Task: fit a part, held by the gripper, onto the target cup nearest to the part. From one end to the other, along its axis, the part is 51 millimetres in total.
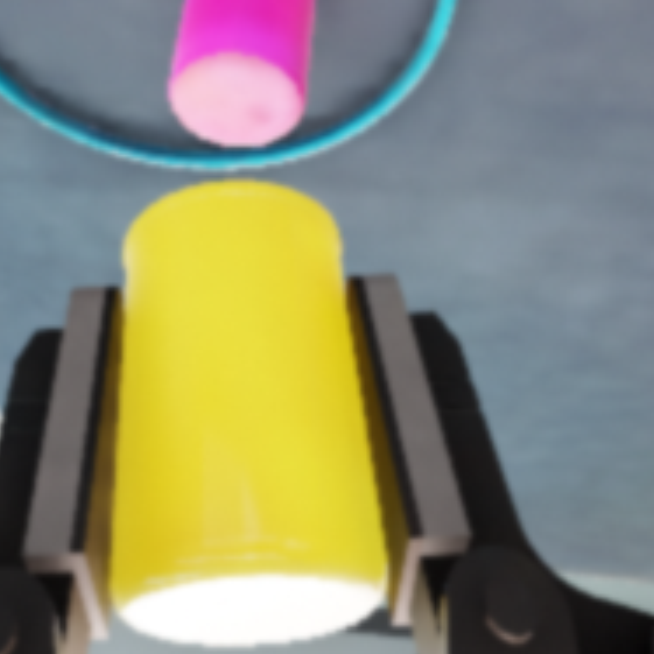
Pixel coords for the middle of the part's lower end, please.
(232, 249)

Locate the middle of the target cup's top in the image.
(235, 105)

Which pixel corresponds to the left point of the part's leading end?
(124, 247)

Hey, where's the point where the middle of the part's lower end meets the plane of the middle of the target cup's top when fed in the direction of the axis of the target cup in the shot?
(249, 113)

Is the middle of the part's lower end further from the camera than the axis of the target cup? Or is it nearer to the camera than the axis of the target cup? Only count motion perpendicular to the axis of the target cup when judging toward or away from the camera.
Further

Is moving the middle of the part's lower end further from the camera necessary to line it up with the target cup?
No

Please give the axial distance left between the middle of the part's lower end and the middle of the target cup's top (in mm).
33.1

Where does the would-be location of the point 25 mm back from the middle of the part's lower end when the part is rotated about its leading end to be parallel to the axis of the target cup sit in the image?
(214, 393)

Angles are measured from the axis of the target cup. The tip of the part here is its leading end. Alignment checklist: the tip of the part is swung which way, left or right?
left

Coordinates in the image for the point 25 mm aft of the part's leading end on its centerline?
(239, 394)
